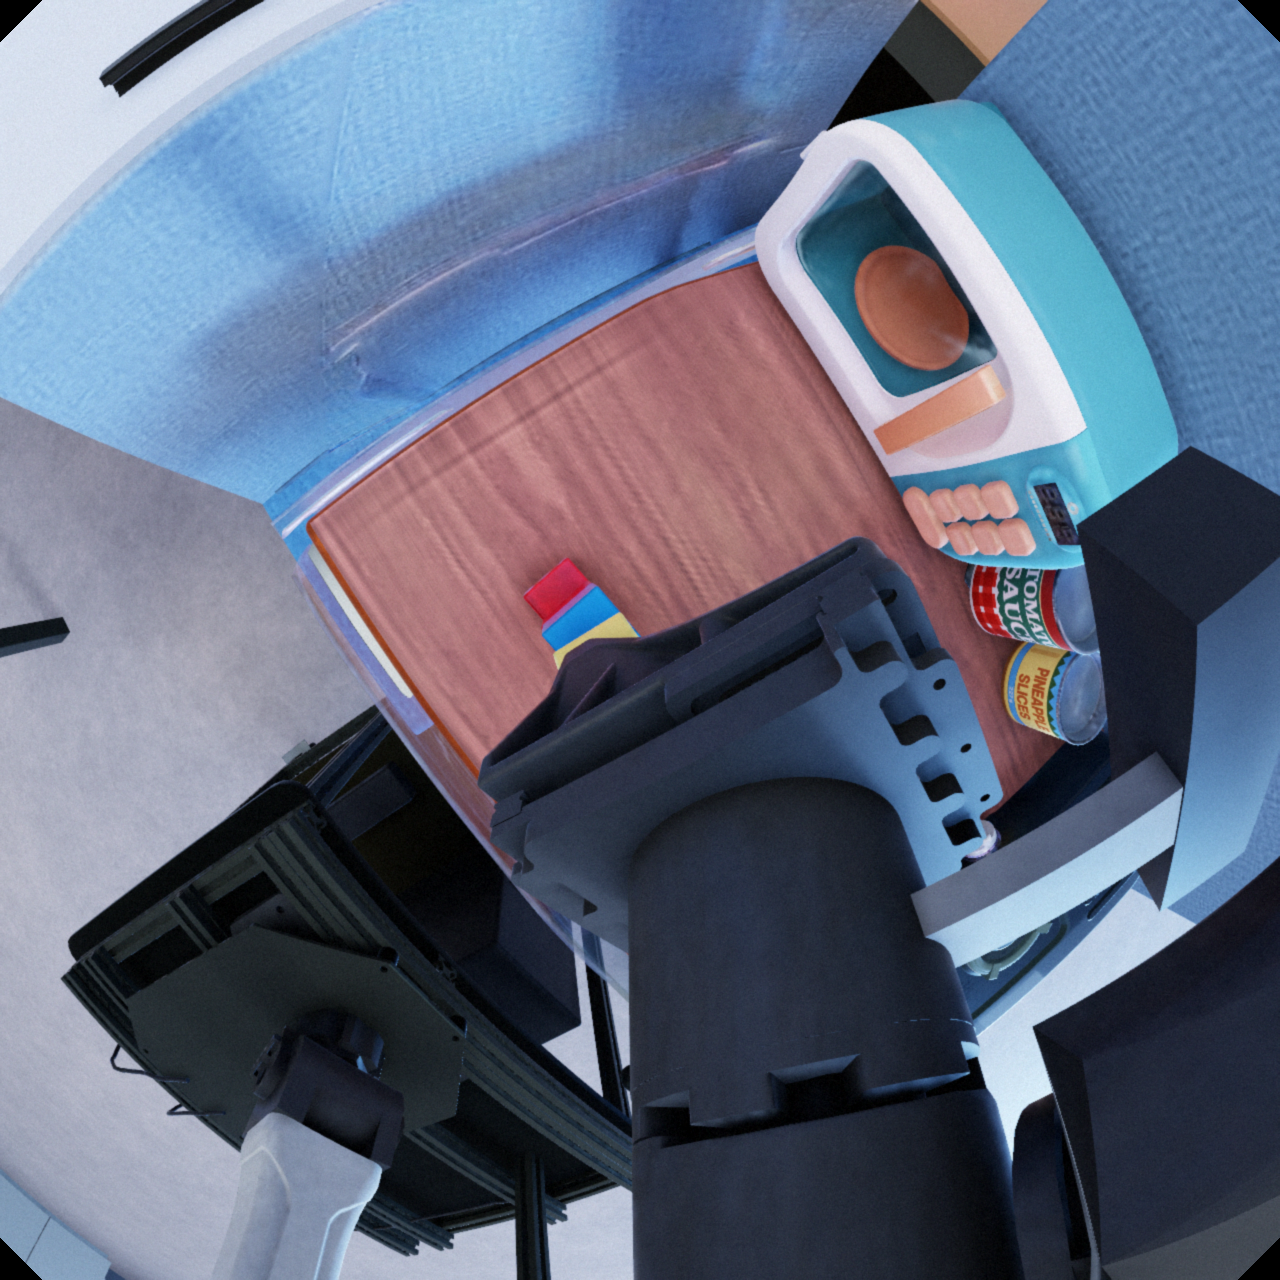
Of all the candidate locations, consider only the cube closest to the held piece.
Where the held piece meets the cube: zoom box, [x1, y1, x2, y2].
[480, 530, 750, 800]
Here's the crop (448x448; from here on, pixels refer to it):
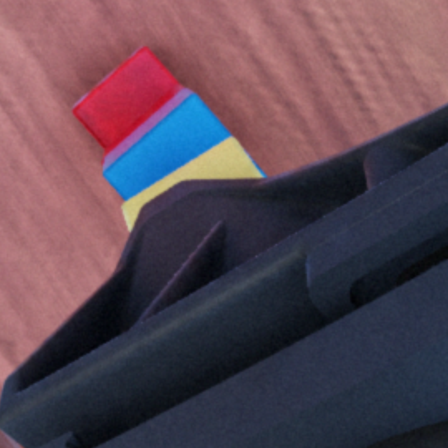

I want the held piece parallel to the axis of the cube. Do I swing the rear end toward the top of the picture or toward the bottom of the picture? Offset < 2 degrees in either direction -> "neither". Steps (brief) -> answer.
Leading end at [210, 220]
10 mm back along its center line: [220, 240]
If it were straight, that would be at [214, 229]
The difference has a component of 11.3 px toward the bottom of the picture
At about 4.61 px/mm, that's 11.3 / 4.61 = 2.5 mm
Its rear end leans asin(2.5 / 10) = 14° that way, so its leading end points toward the top of the picture
Answer: Up

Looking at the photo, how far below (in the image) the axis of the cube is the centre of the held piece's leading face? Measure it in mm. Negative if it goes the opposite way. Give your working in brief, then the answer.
Leading end at [210, 220], cube at [188, 179]
Gap along the axis ≈ 10.7 mm
Pushed straight on, it lands at [205, 212]
Its miss has a component of 33.5 px toward the bottom of the picture
Scale that way ≈ 4.27 px/mm
Offset = 33.5 / 4.27 = 7.8 mm
Answer: 7.8

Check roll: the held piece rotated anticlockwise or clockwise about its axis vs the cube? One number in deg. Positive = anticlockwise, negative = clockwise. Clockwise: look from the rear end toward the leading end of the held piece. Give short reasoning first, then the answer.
Across its leading end, its midline runs from [155, 255] to [265, 186]
Matched to the cube, that would run from [161, 261] to [260, 179]
So it's rolled about 8° clockwise
Answer: -8

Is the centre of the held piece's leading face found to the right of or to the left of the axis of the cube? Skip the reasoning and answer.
Right

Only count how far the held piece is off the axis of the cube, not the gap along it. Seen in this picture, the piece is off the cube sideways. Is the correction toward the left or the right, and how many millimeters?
Toward the left, 4.0 mm

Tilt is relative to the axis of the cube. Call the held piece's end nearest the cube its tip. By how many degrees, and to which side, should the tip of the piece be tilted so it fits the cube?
7° to the right

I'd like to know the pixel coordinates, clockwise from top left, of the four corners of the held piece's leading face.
[119, 204], [231, 132], [296, 236], [190, 303]

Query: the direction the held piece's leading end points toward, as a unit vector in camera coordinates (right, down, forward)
[-0.27, -0.38, 0.89]

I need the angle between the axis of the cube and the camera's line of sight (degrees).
9 degrees

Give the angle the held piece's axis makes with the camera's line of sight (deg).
28 degrees

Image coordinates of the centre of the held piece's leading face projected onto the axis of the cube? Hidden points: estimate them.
[192, 186]
